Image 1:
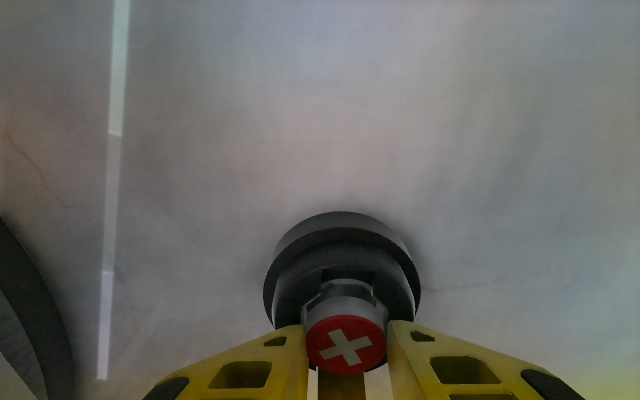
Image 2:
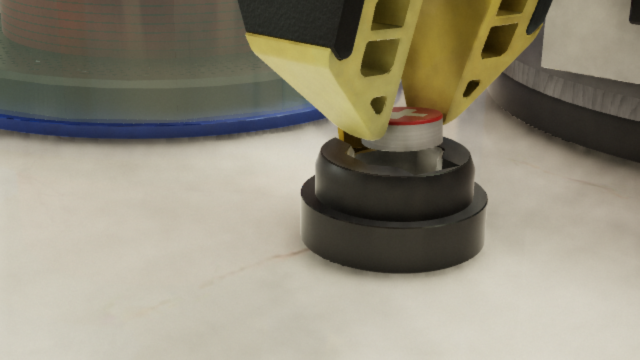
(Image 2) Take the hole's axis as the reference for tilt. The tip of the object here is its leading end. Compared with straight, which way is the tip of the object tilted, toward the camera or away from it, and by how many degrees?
Toward the camera, 5°

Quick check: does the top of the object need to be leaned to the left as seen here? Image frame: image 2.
No.

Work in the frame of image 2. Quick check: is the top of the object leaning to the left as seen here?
Yes.
